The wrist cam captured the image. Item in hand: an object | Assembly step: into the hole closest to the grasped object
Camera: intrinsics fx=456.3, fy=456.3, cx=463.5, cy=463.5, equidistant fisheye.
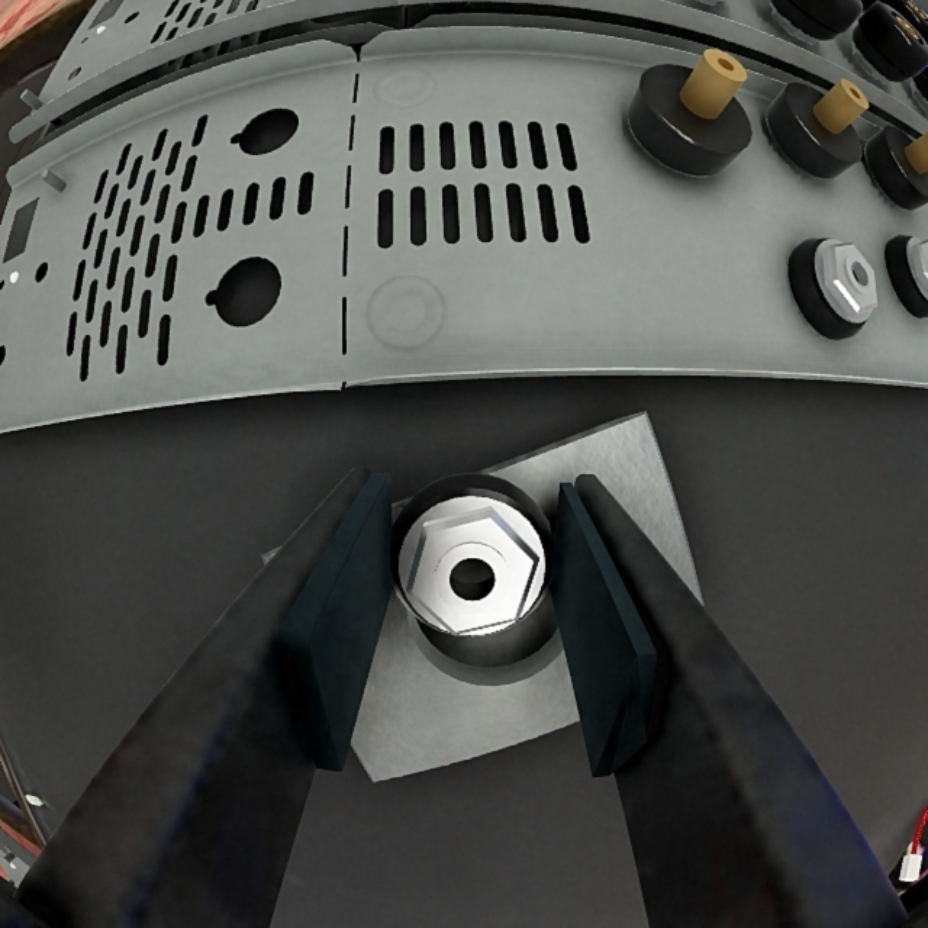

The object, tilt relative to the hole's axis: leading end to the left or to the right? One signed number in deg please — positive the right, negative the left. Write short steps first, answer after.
Leading end at (471, 553)
10 mm back along its center line: (472, 569)
If it were straight, that would be at (472, 565)
The difference has a component of 1.7 px to the left
At about 6.23 px/mm, that's 1.7 / 6.23 = 0.3 mm
Its tail end leans asin(0.3 / 10) = 2° that way, so its leading end points to the right
=> 2
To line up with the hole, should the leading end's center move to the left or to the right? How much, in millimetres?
Right, 2.1 mm
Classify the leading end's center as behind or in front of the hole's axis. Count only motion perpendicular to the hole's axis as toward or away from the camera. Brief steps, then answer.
Leading end at (471, 553), hole at (494, 610)
Gap along the axis ≈ 2.0 mm
Pushed straight in, it lands at (471, 551)
Its miss has a component of 62.0 px toward the viewer
Scale that way ≈ 5.06 px/mm
Offset = 62.0 / 5.06 = 12.3 mm
=> In front
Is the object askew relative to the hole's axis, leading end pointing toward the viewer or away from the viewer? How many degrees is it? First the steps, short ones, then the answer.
Leading end at (471, 553)
10 mm back along its center line: (472, 569)
If it were straight, that would be at (472, 565)
The difference has a component of 3.8 px away from the viewer
At about 6.01 px/mm, that's 3.8 / 6.01 = 0.6 mm
Its tail end leans asin(0.6 / 10) = 3° that way, so its leading end points toward the viewer
=> Toward, 3°
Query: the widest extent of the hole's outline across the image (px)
173 px
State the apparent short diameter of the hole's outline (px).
160 px
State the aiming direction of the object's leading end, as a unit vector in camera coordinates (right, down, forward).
[0.00, -0.07, 1.00]
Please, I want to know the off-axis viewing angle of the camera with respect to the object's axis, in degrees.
15°
